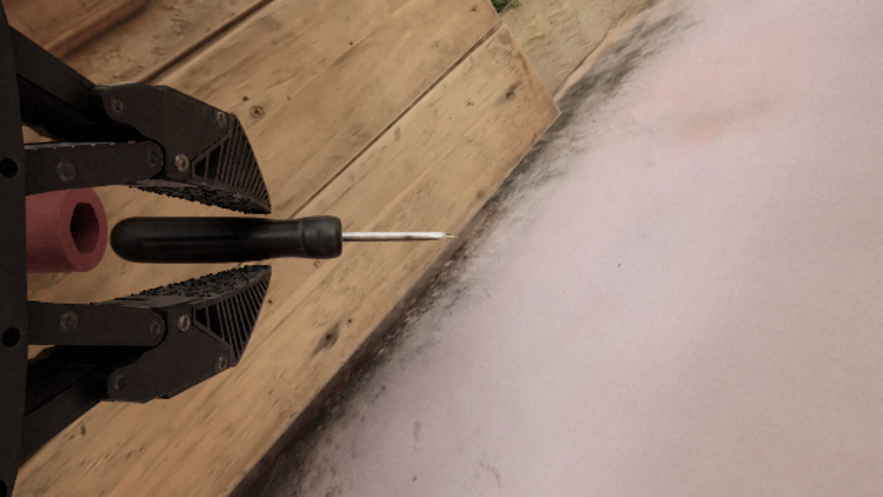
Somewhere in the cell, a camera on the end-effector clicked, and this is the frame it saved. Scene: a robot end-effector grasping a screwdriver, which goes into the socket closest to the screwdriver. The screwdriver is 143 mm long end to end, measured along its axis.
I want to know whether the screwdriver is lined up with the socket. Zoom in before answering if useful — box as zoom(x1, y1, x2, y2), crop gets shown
zoom(0, 60, 340, 400)
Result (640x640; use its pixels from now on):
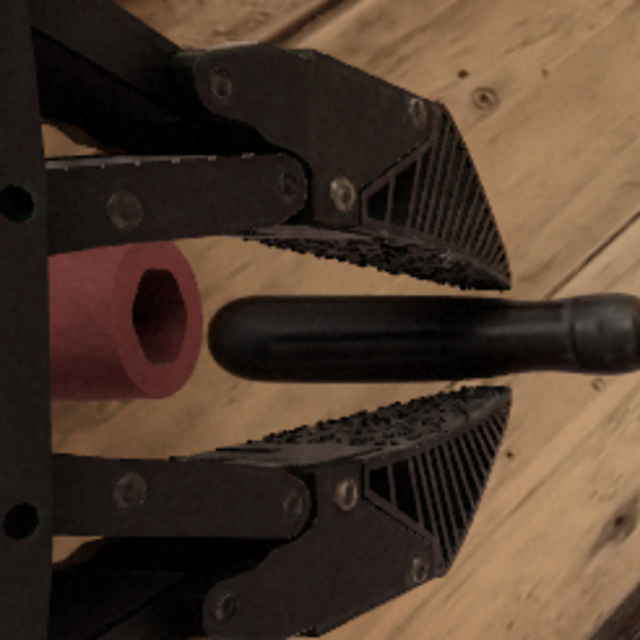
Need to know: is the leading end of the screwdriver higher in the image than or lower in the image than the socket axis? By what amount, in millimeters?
4.7 mm lower
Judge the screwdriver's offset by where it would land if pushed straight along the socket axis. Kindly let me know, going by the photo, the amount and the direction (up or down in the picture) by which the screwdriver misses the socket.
Down, 4.7 mm
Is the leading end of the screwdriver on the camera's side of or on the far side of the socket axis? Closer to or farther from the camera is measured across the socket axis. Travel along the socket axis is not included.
Camera's side
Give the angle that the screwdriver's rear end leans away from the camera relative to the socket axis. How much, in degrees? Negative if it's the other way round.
+0.8
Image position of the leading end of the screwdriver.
(211, 337)
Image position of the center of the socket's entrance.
(161, 316)
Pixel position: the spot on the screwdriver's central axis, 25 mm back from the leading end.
(340, 337)
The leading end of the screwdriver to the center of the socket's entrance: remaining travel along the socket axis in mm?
13.5 mm
